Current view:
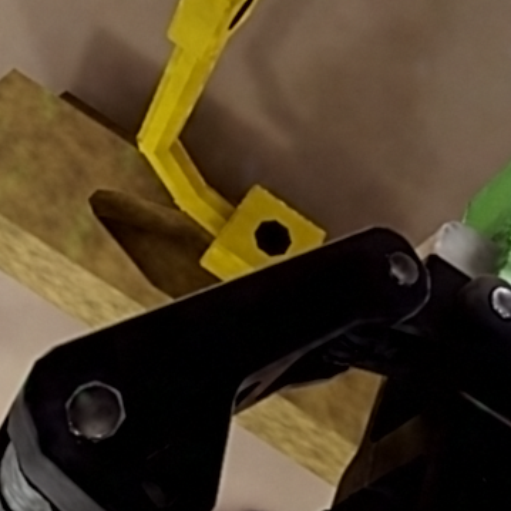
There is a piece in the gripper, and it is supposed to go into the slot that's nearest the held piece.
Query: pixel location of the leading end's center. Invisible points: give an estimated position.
(254, 257)
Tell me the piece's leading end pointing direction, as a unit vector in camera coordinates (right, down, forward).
[-0.43, 0.51, 0.74]
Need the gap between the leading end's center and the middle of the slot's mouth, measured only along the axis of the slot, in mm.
3 mm
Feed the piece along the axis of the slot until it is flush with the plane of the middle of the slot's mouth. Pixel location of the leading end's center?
(251, 262)
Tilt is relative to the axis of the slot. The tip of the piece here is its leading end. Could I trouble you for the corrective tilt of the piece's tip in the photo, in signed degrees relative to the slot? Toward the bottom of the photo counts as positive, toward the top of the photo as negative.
+3°
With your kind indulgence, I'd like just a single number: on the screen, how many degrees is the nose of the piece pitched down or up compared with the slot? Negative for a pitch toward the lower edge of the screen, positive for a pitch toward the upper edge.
+3°
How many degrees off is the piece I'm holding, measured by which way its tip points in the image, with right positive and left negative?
-2°
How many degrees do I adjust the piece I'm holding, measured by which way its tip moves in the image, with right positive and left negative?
2°
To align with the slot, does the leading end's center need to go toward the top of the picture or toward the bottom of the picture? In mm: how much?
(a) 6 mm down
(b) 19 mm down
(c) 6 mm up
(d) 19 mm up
a
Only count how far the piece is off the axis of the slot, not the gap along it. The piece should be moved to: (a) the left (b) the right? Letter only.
a
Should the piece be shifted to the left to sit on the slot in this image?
Yes
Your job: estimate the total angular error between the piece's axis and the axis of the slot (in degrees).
4°
